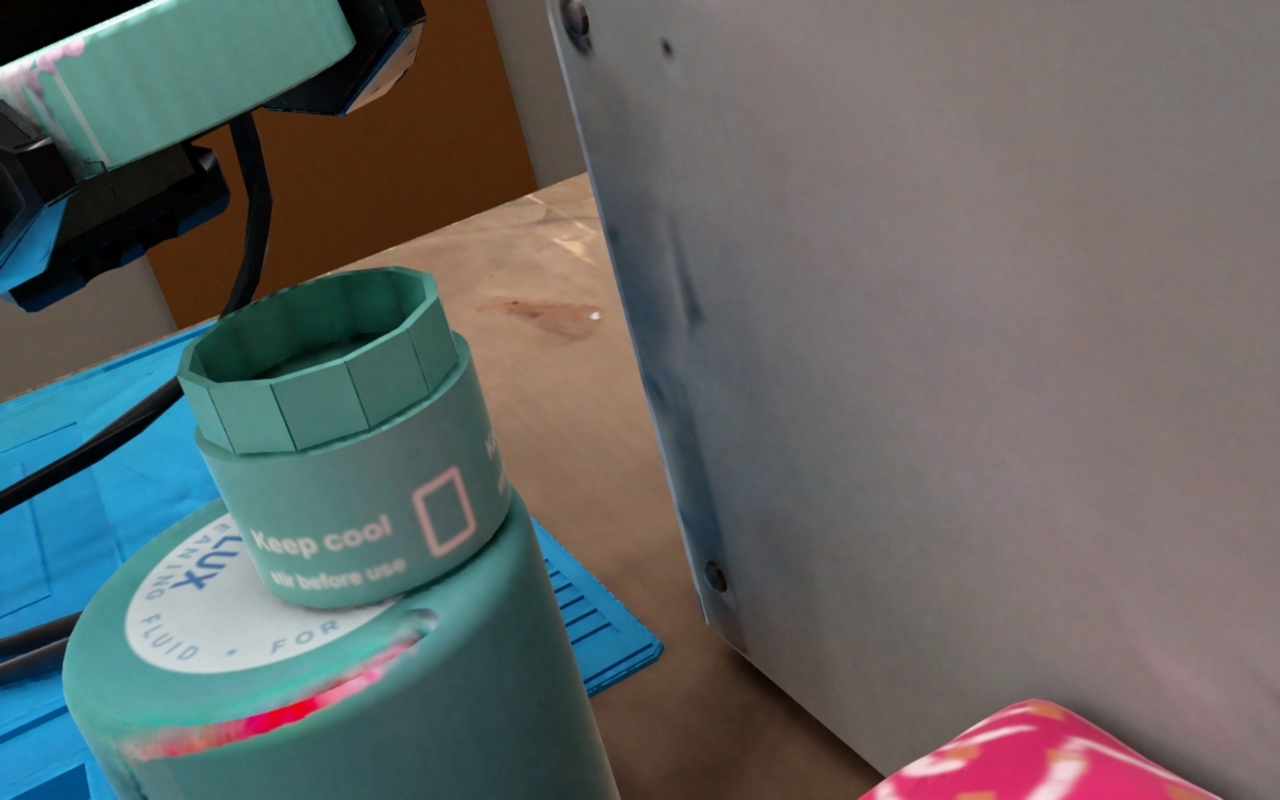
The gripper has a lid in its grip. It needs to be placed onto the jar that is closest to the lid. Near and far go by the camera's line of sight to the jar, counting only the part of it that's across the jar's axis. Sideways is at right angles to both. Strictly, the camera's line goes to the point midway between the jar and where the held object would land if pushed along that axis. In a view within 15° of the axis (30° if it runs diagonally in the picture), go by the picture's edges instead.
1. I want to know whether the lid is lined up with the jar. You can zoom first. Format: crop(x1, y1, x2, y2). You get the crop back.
crop(0, 0, 790, 790)
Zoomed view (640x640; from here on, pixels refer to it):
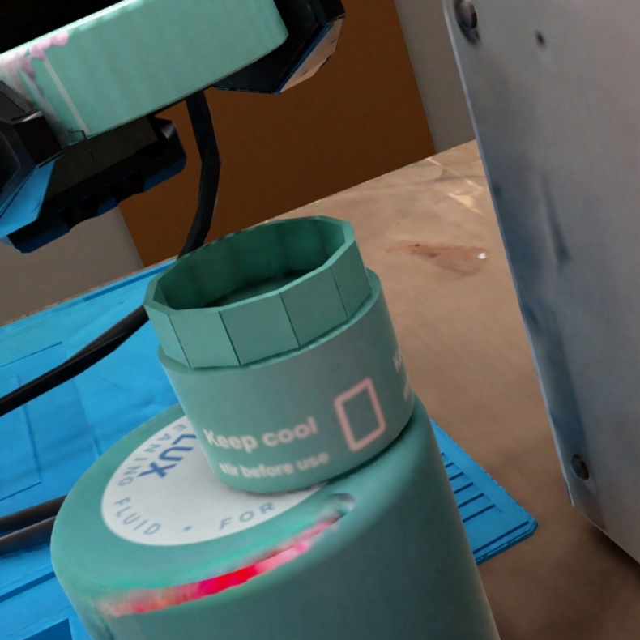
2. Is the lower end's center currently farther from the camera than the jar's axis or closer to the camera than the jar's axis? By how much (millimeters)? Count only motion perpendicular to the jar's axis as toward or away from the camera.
0.6 mm closer
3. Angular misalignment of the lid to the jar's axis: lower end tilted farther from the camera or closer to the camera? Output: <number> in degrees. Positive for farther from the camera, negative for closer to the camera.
-5
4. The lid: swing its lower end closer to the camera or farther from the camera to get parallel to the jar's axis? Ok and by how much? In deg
5° farther
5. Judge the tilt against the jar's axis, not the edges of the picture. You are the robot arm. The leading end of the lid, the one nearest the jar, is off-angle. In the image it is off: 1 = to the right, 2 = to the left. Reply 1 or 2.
1
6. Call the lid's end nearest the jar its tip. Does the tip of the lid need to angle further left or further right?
Further left
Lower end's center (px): (161, 92)
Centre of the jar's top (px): (250, 261)
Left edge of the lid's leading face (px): (27, 152)
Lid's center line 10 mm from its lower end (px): (123, 21)
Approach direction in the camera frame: [0.23, 0.87, 0.45]
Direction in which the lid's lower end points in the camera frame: [0.36, 0.84, 0.40]
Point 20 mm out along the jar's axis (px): (201, 133)
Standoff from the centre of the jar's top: 27.1 mm
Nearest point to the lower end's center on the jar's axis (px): (182, 84)
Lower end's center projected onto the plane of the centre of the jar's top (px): (230, 269)
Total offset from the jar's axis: 3.1 mm
